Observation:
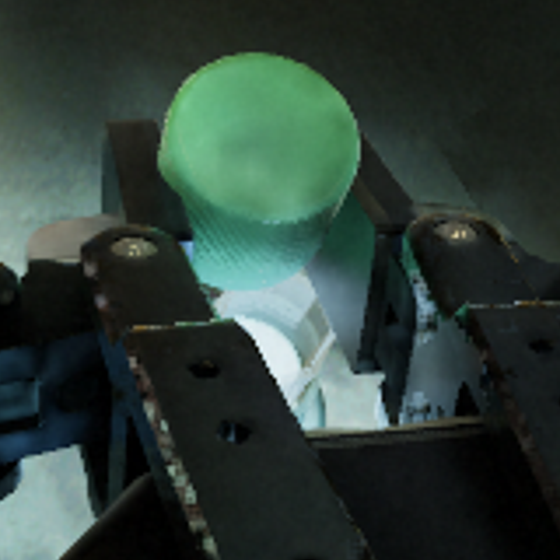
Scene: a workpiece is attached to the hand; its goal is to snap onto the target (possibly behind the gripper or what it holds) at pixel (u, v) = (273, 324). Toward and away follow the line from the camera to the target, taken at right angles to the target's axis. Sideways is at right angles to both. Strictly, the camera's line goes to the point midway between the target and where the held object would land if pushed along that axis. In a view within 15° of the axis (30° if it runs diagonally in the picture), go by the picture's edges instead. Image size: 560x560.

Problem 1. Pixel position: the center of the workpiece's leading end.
(237, 211)

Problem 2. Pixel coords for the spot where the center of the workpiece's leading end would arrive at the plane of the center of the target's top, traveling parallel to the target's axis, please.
(216, 264)

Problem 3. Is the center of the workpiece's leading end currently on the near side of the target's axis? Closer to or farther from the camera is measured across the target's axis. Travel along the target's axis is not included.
no

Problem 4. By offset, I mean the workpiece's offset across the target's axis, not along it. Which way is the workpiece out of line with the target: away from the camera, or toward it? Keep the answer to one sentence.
It is out of line away from the camera.

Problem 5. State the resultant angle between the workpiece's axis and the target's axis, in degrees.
3 degrees

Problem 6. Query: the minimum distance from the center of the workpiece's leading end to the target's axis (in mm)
13.5 mm
